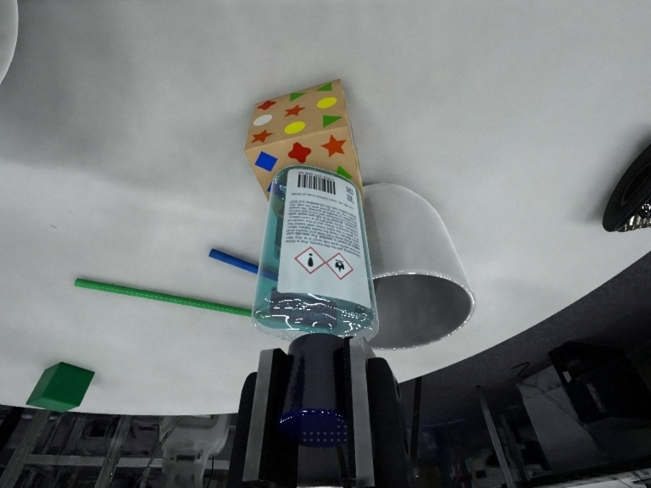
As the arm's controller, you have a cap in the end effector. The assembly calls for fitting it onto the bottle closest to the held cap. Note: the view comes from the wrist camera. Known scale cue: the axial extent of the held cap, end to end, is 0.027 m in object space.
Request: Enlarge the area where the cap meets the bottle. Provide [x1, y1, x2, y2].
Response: [200, 260, 410, 470]
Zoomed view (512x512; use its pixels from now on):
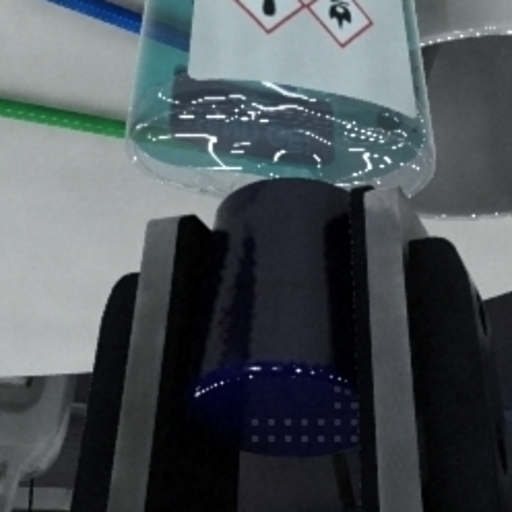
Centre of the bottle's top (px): [284, 189]
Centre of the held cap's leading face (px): [295, 226]
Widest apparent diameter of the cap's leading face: 162 px
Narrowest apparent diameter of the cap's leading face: 96 px
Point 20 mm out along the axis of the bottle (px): [285, 327]
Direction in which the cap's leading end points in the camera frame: [0.05, -0.61, 0.79]
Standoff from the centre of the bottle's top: 6.0 mm
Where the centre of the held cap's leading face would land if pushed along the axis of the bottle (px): [294, 188]
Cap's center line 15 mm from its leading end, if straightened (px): [296, 333]
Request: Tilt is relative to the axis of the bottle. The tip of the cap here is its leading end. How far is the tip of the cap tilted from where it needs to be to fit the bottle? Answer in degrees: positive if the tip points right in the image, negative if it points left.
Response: +3.8°
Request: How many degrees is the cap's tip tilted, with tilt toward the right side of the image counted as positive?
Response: 3.8°
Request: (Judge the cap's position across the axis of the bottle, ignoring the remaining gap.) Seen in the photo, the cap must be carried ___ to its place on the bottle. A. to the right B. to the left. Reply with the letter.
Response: B
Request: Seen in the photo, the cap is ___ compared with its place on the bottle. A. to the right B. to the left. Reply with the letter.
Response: A
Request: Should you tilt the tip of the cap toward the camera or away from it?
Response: toward
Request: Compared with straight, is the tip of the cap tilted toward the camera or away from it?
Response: The tip is tilted 9.7° away from the camera.
